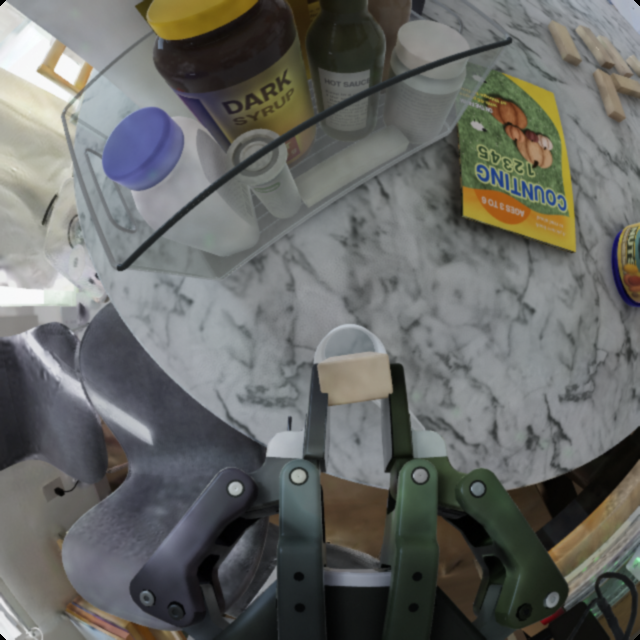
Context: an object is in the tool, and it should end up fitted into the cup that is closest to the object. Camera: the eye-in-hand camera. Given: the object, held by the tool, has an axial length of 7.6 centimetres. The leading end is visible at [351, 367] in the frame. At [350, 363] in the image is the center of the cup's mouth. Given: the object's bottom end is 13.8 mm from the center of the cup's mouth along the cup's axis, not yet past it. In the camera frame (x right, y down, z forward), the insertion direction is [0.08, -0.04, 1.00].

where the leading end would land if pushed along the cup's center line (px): [351, 363]
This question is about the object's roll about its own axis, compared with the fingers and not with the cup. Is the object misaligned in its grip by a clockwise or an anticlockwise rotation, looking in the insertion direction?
Anticlockwise
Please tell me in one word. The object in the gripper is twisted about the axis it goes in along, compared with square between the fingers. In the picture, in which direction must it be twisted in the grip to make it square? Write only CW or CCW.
CW
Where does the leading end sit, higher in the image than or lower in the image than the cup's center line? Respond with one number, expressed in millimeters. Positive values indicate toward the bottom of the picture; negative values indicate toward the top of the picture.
0
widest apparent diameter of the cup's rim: 71 px
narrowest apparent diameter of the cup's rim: 69 px
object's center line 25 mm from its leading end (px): [352, 370]
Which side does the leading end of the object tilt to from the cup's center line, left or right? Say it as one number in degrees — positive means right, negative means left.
0
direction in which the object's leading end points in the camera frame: [0.08, 0.09, 0.99]
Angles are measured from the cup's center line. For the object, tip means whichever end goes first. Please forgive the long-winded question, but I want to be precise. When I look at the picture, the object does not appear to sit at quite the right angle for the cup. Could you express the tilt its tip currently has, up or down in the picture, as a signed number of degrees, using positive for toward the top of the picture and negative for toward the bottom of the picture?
-8°
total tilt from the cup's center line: 8 degrees
